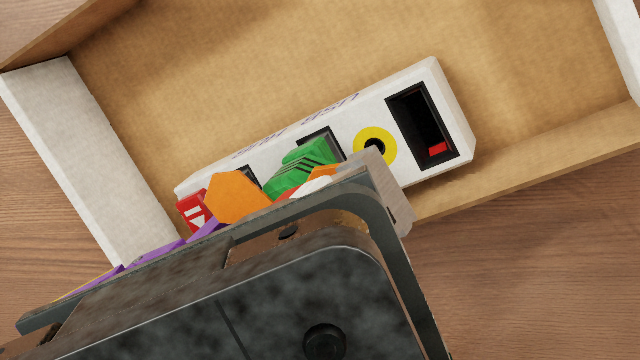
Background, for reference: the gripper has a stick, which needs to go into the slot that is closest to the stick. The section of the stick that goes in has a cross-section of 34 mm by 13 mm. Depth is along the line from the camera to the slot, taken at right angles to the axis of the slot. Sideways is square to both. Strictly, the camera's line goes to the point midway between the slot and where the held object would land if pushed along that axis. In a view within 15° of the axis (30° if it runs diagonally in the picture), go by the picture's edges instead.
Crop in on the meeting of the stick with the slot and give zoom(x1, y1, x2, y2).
zoom(300, 10, 560, 270)
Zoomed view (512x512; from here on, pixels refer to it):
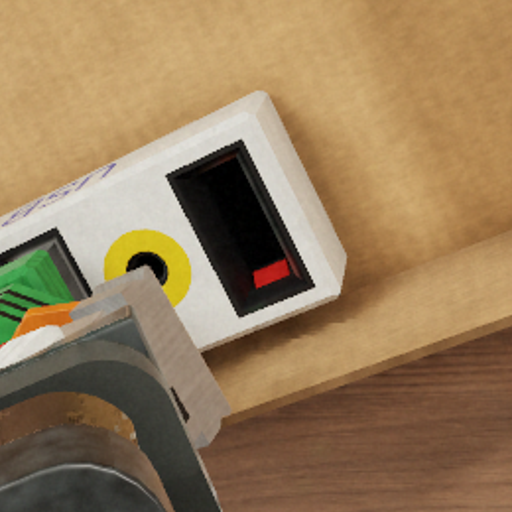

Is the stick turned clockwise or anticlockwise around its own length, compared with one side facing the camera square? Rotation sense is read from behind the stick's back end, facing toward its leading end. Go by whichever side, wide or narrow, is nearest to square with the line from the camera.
clockwise

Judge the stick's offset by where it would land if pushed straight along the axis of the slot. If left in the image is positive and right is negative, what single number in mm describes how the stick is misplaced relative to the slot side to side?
+3.7 mm

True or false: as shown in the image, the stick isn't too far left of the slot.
False

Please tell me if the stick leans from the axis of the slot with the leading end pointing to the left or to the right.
right

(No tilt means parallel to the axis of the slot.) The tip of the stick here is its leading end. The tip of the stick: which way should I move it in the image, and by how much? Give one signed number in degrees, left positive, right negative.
8°

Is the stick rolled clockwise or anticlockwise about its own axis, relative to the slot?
anticlockwise

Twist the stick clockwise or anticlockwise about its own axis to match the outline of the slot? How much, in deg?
clockwise, 2 deg

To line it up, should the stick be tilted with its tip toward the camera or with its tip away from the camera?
Tilt it 11° with its tip away from the camera.

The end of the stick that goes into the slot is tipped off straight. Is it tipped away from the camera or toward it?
toward
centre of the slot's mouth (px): (240, 231)
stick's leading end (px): (167, 344)
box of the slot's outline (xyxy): [174, 148, 305, 309]
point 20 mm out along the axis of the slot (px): (228, 256)
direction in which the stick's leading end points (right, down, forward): [0.47, -0.46, 0.75]
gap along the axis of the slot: 78.5 mm
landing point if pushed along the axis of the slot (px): (227, 224)
